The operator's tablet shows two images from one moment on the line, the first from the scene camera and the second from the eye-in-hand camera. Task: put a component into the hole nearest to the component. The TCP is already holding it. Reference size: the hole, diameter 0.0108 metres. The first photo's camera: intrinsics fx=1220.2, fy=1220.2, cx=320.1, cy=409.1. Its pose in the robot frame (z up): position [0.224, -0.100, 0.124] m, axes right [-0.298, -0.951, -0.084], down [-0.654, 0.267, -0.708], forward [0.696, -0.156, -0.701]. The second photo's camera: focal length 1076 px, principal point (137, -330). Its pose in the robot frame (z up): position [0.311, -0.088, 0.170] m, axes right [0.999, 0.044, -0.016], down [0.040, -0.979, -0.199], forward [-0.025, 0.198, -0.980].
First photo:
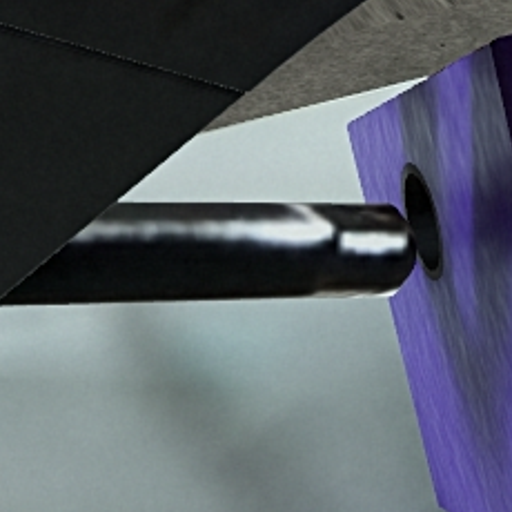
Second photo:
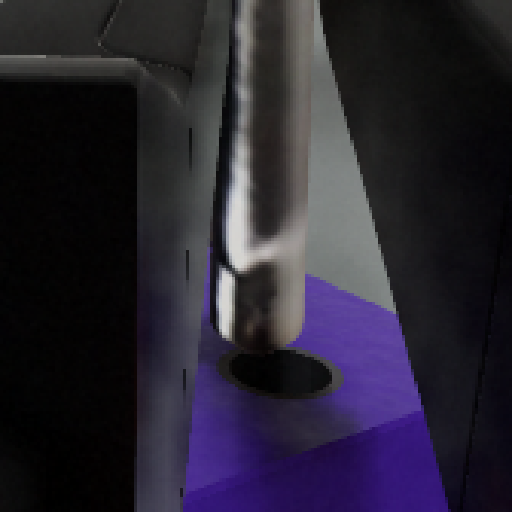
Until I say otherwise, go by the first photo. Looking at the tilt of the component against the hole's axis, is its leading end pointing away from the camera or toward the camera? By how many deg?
away, 12°

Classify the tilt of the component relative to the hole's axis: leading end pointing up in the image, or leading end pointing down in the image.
down

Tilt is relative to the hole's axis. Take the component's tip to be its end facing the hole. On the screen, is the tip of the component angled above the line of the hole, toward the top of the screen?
No

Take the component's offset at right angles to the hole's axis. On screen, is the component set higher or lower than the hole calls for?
lower

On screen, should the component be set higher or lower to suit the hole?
higher

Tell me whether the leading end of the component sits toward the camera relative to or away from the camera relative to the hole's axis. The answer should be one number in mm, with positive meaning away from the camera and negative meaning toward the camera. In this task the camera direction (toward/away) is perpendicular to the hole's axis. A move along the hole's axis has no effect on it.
-1.3

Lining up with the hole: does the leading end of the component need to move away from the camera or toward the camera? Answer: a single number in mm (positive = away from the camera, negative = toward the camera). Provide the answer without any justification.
+1.3
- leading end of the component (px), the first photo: (404, 250)
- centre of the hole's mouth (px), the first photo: (421, 222)
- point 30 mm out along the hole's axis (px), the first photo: (153, 291)
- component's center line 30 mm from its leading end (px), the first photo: (130, 252)
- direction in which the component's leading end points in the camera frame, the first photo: [0.93, -0.06, 0.37]
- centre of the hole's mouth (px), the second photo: (280, 370)
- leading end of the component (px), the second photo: (255, 334)
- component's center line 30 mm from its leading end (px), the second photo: (263, 64)
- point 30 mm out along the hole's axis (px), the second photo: (284, 69)
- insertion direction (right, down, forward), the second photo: [-0.04, 0.98, -0.20]
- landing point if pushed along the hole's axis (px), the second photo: (254, 364)
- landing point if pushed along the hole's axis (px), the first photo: (430, 243)
